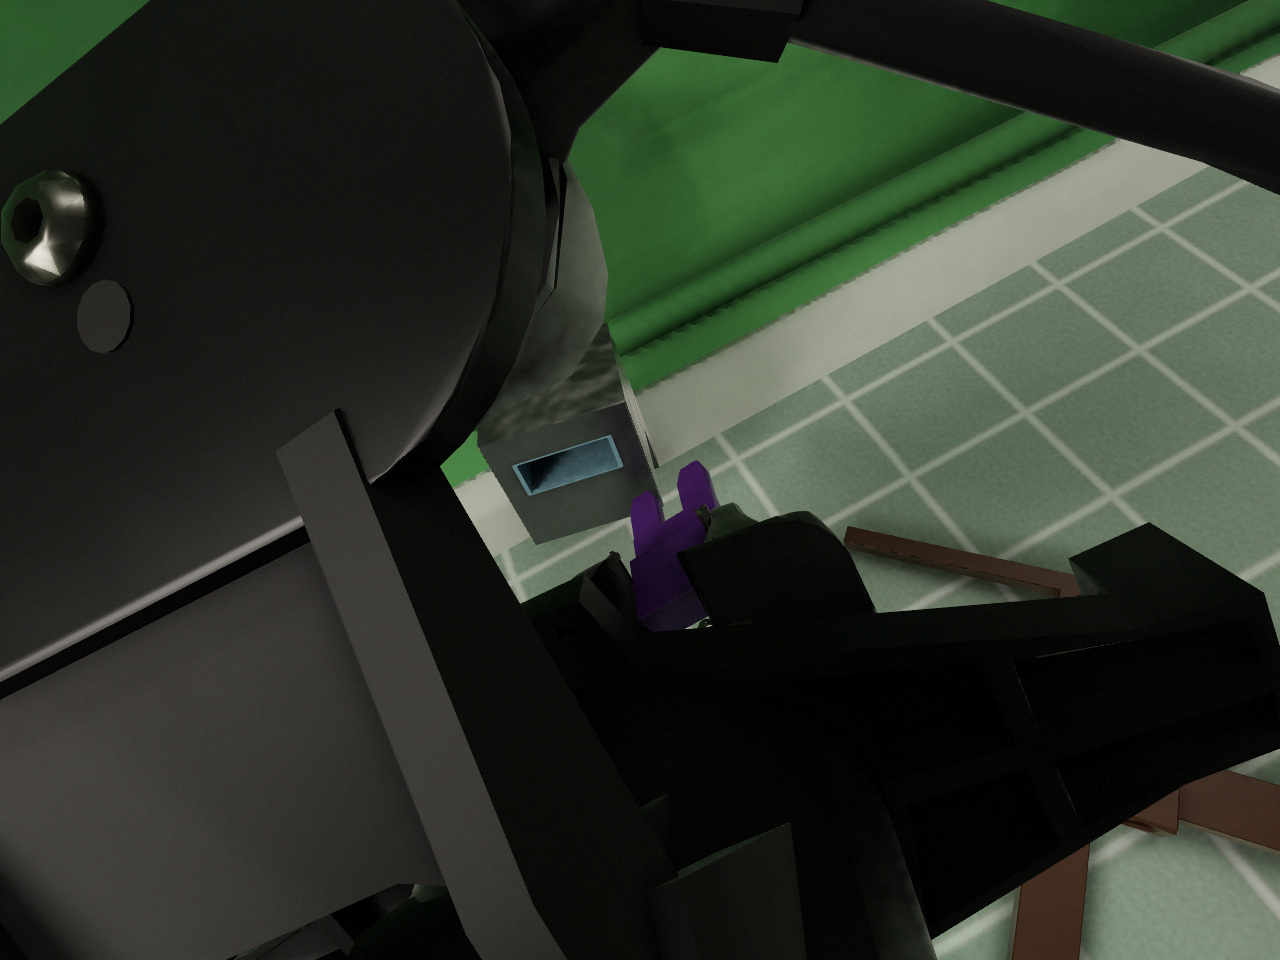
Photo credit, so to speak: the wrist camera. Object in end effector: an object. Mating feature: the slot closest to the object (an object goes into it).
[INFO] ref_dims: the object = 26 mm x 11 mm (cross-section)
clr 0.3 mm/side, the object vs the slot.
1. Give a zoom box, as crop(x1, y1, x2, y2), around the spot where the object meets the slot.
crop(390, 320, 860, 790)
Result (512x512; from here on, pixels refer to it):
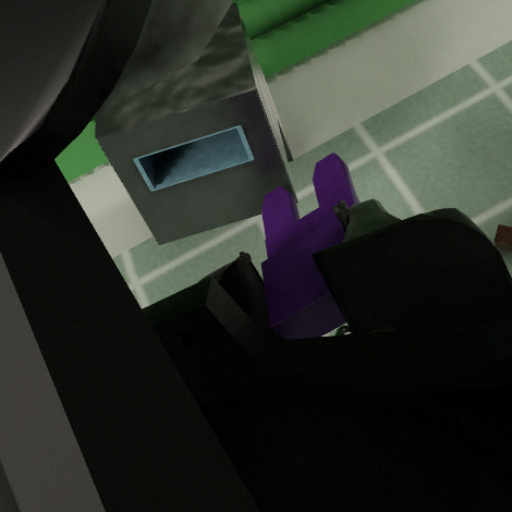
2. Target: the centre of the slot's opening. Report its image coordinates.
[194, 159]
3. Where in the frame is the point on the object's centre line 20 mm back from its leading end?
[312, 228]
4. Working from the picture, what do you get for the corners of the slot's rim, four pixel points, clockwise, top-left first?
[137, 158], [236, 127], [249, 159], [154, 189]
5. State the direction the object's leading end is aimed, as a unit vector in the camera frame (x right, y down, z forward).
[-0.11, -0.62, 0.77]
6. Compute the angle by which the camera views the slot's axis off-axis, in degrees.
42
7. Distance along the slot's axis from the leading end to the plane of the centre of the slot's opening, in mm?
4.2 mm
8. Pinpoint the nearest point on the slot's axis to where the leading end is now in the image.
[195, 170]
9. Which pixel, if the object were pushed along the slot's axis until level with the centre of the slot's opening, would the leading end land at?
[298, 166]
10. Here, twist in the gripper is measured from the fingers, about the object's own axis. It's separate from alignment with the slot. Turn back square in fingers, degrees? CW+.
+8°
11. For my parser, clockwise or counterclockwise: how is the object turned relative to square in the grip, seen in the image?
counterclockwise
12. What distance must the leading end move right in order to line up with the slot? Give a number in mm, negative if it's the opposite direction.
-26.6
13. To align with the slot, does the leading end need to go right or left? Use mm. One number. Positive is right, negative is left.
-26.6
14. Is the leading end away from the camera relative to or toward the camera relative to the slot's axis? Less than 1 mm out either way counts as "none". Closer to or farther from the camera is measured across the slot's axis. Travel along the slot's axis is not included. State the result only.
away
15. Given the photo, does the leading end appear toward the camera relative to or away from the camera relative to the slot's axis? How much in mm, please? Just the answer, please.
9.8 mm away
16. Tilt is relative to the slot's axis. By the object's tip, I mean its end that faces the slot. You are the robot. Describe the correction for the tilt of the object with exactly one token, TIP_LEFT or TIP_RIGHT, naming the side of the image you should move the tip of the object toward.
TIP_LEFT
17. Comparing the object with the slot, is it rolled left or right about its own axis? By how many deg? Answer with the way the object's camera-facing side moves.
20° left
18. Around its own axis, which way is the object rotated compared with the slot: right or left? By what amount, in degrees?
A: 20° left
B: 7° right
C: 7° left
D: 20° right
A
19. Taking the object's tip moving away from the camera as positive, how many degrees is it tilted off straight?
4°
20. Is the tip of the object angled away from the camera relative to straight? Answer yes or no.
yes
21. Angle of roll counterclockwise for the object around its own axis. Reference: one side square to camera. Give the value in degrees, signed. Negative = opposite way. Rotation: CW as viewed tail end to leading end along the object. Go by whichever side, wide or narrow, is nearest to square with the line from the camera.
25
